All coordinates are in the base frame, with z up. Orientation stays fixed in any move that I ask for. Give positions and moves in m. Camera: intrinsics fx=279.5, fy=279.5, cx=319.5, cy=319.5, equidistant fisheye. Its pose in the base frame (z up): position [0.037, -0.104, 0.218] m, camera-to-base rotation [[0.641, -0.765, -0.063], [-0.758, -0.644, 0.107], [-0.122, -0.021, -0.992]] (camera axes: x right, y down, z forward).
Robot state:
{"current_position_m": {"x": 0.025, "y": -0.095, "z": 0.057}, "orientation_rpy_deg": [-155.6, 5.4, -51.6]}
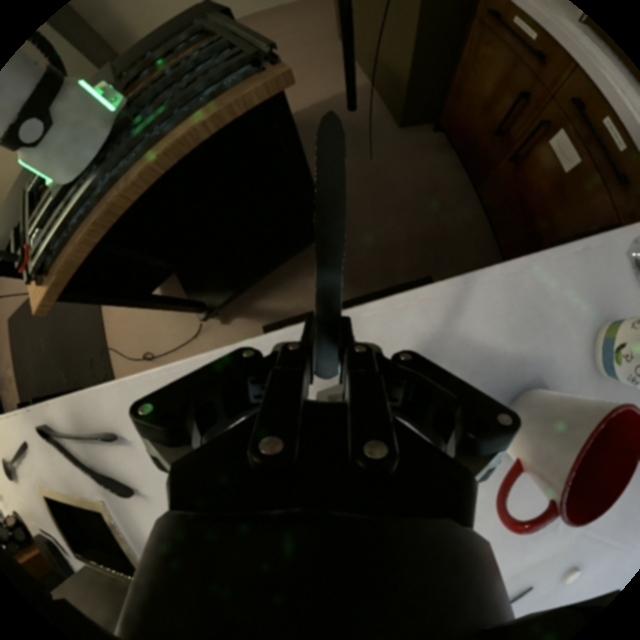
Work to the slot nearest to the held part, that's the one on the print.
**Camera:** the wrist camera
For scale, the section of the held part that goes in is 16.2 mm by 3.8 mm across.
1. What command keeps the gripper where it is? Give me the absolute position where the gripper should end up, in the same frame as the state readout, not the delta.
{"x": 0.025, "y": -0.095, "z": 0.057}
